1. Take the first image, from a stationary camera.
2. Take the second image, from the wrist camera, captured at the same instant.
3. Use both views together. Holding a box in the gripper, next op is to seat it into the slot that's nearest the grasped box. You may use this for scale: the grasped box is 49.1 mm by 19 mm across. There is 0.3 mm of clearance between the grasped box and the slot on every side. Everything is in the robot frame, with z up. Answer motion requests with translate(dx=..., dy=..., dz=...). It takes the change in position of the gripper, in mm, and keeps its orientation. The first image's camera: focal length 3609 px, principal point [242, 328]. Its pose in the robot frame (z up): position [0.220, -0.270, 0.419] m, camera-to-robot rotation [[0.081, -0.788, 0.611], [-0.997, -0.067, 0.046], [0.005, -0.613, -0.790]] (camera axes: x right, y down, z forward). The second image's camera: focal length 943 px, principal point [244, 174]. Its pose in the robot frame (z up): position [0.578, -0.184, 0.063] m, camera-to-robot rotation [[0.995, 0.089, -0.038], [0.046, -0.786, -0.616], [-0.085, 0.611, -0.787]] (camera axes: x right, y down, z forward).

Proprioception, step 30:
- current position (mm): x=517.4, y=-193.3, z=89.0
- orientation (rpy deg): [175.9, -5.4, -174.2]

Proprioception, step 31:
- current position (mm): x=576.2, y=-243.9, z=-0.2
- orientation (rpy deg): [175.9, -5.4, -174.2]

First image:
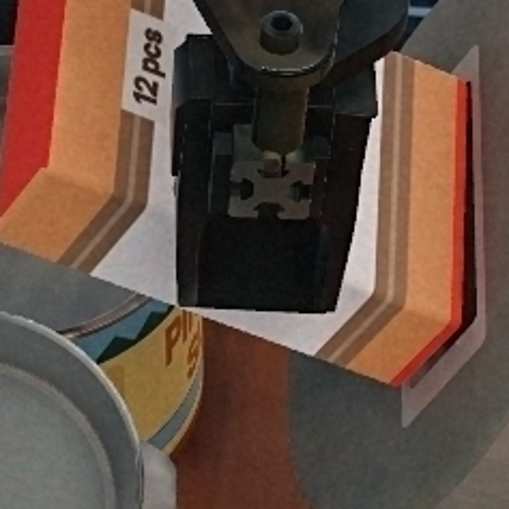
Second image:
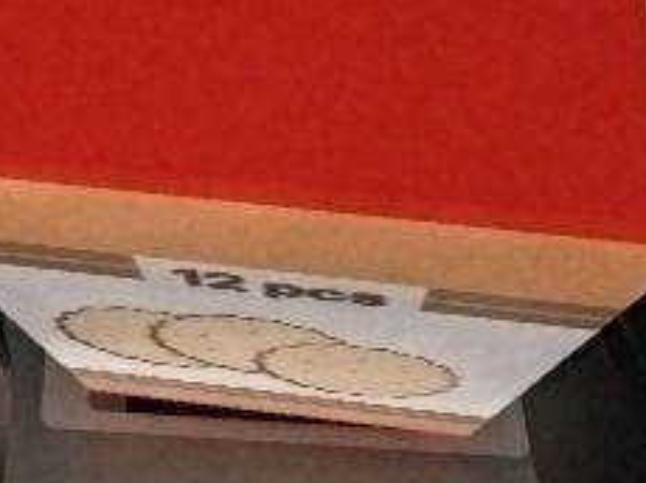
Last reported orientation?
[175.9, -5.4, -174.2]
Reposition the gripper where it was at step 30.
translate(dx=-58.8, dy=50.6, dz=89.2)
